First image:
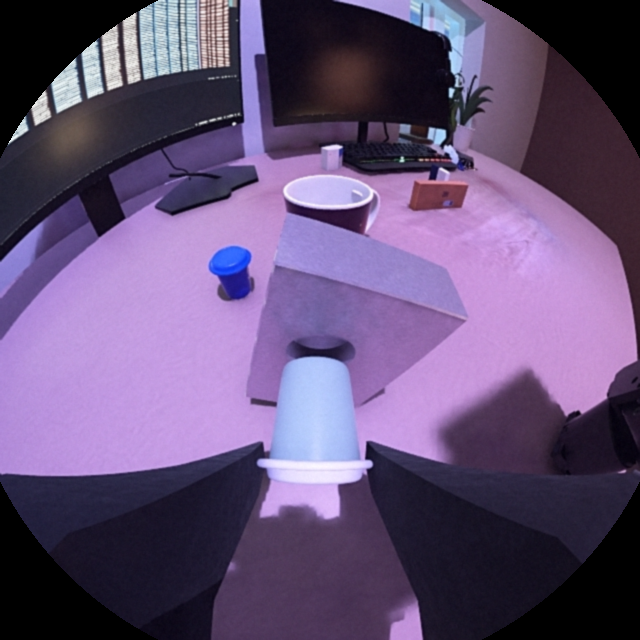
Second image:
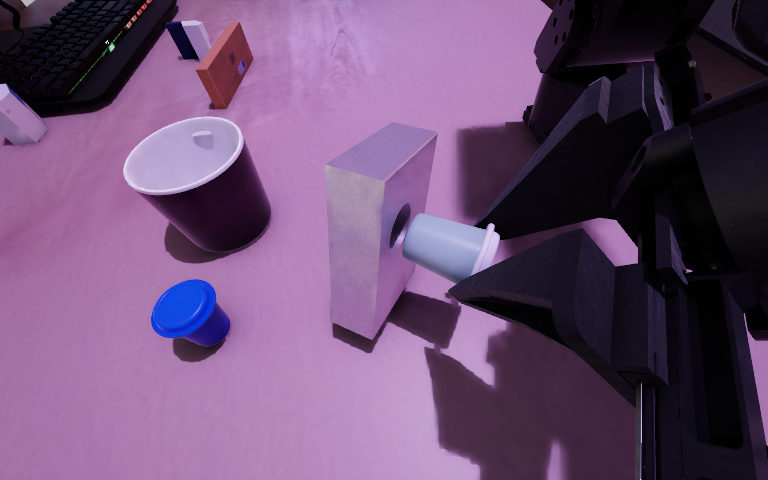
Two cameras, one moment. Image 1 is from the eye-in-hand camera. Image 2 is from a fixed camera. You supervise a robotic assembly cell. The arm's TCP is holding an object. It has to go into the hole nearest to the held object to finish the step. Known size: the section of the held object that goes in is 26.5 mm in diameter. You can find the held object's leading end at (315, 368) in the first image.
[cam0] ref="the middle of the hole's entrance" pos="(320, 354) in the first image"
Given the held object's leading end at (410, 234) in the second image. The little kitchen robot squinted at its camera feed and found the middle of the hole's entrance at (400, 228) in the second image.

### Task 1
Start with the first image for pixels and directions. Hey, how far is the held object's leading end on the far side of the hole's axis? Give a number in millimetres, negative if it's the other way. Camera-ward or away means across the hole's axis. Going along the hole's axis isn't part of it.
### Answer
0

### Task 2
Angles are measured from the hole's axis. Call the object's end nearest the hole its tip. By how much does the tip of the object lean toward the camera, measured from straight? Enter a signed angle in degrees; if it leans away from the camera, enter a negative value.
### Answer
5.1°

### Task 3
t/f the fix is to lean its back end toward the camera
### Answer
true

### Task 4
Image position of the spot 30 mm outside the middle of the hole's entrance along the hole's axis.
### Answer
(319, 429)

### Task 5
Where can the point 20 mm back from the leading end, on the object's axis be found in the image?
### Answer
(315, 420)

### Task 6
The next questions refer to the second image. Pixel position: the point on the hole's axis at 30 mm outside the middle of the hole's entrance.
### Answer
(455, 246)

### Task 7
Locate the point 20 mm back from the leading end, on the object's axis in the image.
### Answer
(446, 248)

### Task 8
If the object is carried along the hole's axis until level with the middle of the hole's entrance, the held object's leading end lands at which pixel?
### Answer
(399, 231)

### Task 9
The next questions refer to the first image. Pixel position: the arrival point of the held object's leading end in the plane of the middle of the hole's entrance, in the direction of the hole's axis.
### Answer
(316, 354)
